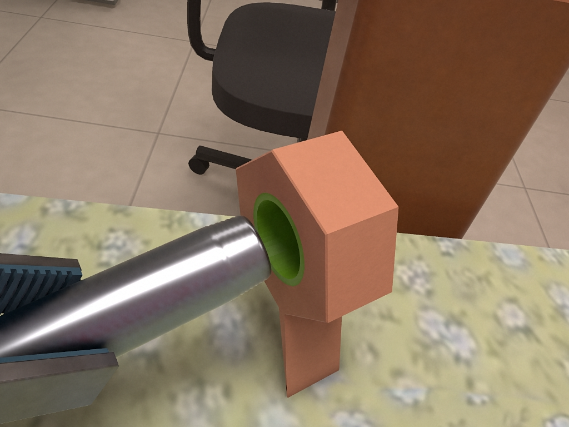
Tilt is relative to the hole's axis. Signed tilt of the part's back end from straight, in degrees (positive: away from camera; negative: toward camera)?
+8°

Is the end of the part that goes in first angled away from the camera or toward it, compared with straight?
toward

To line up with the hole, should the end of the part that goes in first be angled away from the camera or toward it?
away

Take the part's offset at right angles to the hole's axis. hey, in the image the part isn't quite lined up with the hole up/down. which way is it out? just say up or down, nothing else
up

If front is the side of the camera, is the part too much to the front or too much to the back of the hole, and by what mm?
Too much to the front, 1.7 mm.

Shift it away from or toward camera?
Away

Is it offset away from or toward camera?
Toward

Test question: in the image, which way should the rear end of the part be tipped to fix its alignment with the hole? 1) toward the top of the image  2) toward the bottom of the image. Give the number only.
1

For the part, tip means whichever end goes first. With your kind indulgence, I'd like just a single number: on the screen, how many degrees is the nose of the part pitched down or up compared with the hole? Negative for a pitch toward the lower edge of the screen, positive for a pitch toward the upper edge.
+5°

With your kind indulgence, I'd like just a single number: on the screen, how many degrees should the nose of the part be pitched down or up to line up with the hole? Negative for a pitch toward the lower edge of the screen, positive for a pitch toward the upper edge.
-5°
